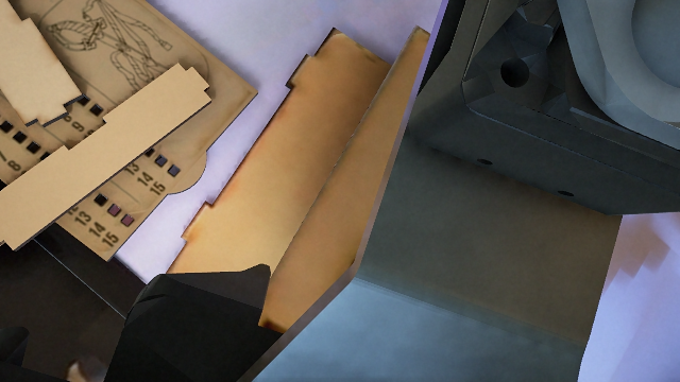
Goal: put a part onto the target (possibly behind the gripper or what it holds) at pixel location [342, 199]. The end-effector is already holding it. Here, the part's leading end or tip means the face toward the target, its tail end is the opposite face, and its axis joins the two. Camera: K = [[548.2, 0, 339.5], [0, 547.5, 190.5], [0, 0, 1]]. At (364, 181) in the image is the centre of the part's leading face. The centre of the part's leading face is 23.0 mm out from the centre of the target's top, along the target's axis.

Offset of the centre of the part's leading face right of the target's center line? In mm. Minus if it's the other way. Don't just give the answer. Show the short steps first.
Leading end at (364, 181), target at (342, 199)
Gap along the axis ≈ 23.0 mm
Pushed straight on, it lands at (349, 194)
Its miss has a component of 6.9 px right
Scale that way ≈ 2.52 px/mm
Offset = 6.9 / 2.52 = 2.7 mm
Answer: 2.7

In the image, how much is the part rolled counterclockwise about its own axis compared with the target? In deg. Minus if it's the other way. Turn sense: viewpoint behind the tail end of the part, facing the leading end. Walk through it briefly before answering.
Across its leading end, its midline runs from (329, 161) to (398, 202)
Matched to the target, that would run from (330, 160) to (397, 203)
So it's rolled about 1° counterclockwise
Answer: 1

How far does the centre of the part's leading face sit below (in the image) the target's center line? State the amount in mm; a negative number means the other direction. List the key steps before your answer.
Leading end at (364, 181), target at (342, 199)
Gap along the axis ≈ 23.0 mm
Pushed straight on, it lands at (349, 194)
Its miss has a component of 5.7 px up in the image
Scale that way ≈ 2.53 px/mm
Offset = 5.7 / 2.53 = 2.3 mm
Answer: -2.3

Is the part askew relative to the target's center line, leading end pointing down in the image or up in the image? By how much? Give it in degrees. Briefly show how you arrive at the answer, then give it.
Leading end at (364, 181)
10 mm back along its center line: (372, 173)
If it were straight, that would be at (371, 175)
The difference has a component of 2.5 px up in the image
At about 2.94 px/mm, that's 2.5 / 2.94 = 0.9 mm
Its tail end leans asin(0.9 / 10) = 5° that way, so its leading end points down in the image
Answer: 5 degrees down
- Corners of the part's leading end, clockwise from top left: (409, 26), (470, 63), (306, 379), (227, 334)
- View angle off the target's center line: 16 degrees
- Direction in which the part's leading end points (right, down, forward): [-0.23, 0.28, 0.93]
